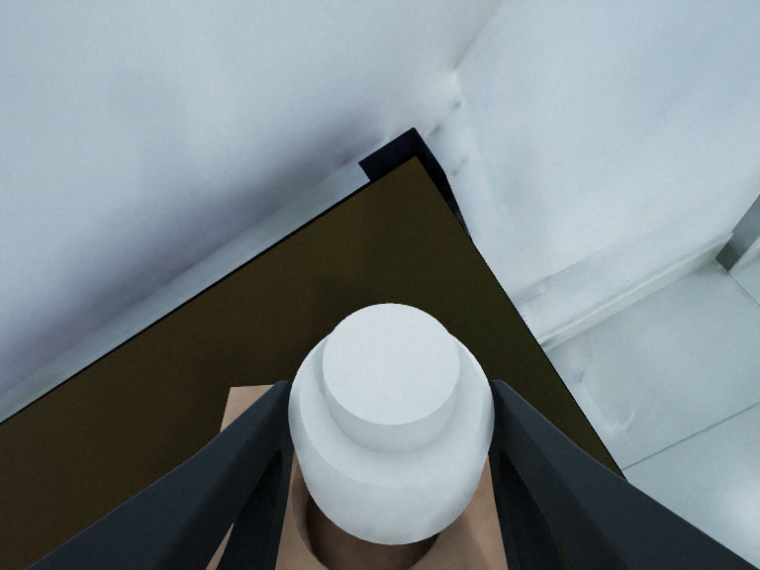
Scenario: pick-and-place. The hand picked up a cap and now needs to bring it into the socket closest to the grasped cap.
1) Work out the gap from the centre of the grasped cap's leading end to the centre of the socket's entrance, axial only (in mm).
30.4

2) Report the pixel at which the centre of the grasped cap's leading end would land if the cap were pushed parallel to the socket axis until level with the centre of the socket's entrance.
(397, 481)

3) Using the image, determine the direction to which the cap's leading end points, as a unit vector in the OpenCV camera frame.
[0.03, 0.69, 0.72]

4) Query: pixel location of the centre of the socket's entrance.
(369, 482)

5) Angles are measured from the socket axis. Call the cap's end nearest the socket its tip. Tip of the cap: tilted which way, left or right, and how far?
3.2° to the left

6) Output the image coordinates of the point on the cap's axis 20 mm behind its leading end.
(389, 393)

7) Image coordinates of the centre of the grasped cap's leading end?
(390, 435)

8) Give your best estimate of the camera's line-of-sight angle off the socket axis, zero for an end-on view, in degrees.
20.3
